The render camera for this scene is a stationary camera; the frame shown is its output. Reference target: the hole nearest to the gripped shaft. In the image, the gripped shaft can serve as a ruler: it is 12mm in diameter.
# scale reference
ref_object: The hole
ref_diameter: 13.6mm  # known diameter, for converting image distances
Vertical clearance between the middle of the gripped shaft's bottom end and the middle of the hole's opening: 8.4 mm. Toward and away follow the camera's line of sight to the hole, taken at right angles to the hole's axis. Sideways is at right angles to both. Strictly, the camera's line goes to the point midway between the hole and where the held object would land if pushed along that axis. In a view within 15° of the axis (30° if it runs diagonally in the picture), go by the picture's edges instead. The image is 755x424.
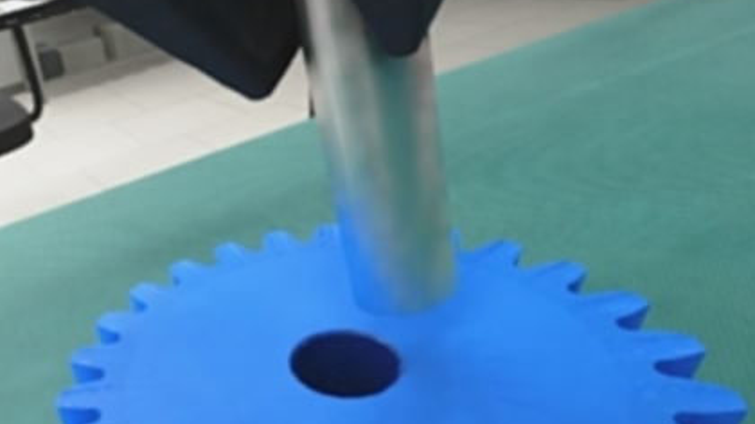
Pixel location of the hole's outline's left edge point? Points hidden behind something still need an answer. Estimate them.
[293, 357]

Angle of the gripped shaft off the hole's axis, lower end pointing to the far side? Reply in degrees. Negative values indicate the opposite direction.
-7

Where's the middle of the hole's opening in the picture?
[345, 361]

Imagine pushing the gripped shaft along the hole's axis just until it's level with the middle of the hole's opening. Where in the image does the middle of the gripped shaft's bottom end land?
[398, 346]

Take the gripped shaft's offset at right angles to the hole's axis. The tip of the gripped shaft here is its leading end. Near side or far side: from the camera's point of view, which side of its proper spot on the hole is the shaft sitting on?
Far side

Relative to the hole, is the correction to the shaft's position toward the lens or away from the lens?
Toward the lens

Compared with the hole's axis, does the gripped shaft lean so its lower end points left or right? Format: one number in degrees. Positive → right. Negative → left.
13

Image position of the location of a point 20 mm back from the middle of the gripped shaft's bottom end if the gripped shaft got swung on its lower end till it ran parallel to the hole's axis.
[425, 135]

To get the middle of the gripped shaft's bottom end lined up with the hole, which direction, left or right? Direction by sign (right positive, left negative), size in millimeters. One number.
-6

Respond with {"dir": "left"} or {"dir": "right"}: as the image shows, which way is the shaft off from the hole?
{"dir": "right"}

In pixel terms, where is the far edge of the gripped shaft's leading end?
[406, 274]

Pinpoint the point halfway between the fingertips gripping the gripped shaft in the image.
[359, 24]
